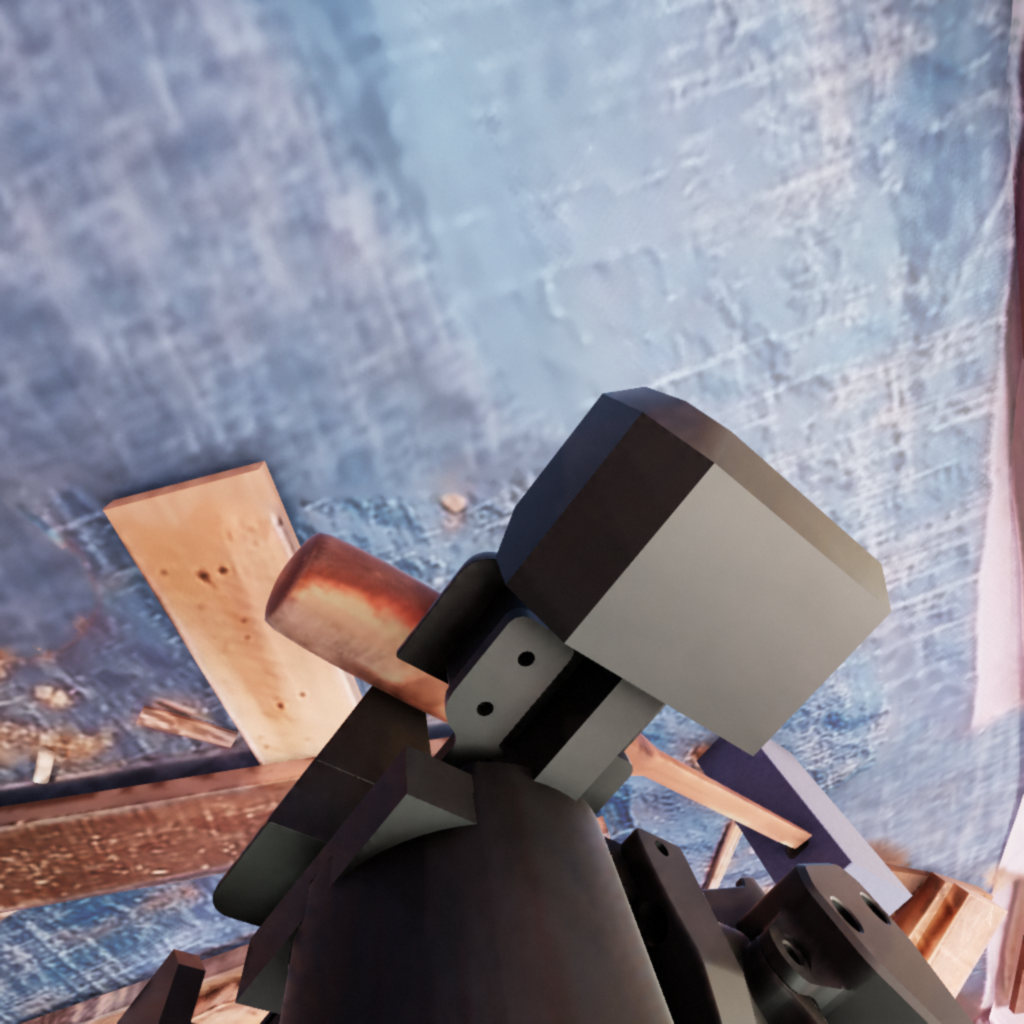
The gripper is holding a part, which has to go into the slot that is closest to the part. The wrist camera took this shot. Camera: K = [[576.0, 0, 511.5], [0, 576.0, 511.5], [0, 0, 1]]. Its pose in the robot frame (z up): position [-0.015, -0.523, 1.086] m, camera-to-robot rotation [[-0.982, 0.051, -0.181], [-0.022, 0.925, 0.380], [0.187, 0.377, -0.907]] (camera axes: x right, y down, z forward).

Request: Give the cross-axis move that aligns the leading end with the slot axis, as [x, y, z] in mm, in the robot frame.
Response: [3.4, 4.3, -4.1]
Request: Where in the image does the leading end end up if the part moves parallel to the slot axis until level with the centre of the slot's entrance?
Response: [811, 846]
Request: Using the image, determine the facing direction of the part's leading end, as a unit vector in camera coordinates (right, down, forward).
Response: [0.77, 0.53, 0.37]
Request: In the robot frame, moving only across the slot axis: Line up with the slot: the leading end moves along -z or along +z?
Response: -z
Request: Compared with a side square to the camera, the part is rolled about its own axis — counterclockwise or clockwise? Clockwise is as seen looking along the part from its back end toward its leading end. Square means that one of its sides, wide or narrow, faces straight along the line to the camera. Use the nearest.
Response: clockwise
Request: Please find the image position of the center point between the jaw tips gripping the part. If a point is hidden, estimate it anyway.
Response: [433, 625]
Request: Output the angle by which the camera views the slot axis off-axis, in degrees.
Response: 33°
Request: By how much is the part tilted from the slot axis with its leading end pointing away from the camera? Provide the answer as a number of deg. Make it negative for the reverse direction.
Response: -1
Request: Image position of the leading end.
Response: [803, 841]
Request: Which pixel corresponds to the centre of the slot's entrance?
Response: [797, 846]
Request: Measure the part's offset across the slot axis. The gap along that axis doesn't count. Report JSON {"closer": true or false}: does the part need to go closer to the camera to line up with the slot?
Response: {"closer": false}
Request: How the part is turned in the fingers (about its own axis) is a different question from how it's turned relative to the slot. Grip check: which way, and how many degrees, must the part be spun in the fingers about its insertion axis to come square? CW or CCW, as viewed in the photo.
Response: CCW 6°
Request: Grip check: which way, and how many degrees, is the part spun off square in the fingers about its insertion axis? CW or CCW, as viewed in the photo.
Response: CW 6°
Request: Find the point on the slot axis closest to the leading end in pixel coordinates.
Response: [788, 841]
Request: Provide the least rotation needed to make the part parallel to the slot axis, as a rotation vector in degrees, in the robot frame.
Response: [0, 0, 0]
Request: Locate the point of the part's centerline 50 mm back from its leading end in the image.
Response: [733, 803]
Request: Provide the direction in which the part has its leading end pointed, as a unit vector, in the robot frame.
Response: [-0.79, 0.61, 0.01]
